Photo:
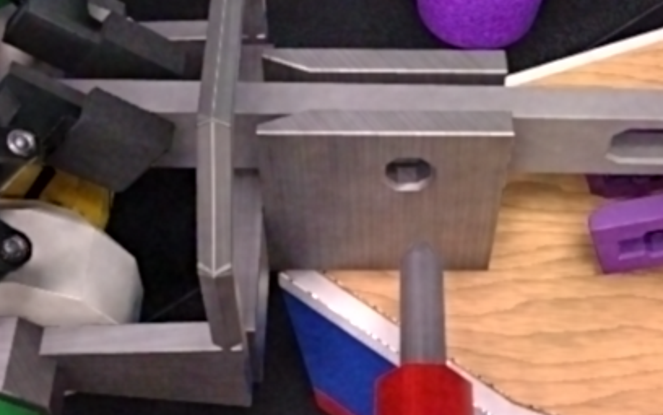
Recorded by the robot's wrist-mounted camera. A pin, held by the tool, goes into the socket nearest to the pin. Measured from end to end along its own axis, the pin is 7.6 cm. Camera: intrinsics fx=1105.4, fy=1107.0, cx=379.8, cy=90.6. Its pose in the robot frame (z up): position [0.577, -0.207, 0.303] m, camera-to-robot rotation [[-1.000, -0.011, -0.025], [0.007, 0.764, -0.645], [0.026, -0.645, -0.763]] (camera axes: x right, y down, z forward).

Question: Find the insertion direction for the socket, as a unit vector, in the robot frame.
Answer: [0.00, -1.00, 0.01]
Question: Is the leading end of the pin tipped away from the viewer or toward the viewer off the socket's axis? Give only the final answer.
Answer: away
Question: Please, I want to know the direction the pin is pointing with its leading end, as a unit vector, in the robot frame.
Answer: [-0.03, -0.98, -0.20]
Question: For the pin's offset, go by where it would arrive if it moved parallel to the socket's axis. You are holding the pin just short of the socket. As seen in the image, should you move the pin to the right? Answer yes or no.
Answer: No
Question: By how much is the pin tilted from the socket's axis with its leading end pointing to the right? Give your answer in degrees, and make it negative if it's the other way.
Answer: 0.8
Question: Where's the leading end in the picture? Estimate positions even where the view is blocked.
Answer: [420, 247]
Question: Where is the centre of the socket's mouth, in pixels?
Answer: [408, 173]
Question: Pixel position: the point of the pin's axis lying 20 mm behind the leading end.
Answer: [422, 329]
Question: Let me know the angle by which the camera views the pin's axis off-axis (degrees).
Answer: 46.3
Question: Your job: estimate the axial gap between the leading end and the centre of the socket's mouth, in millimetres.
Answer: 17.4
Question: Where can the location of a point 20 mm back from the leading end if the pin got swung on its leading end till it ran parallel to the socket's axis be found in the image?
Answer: [424, 342]
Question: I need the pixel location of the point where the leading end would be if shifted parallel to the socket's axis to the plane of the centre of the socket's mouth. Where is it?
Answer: [418, 173]
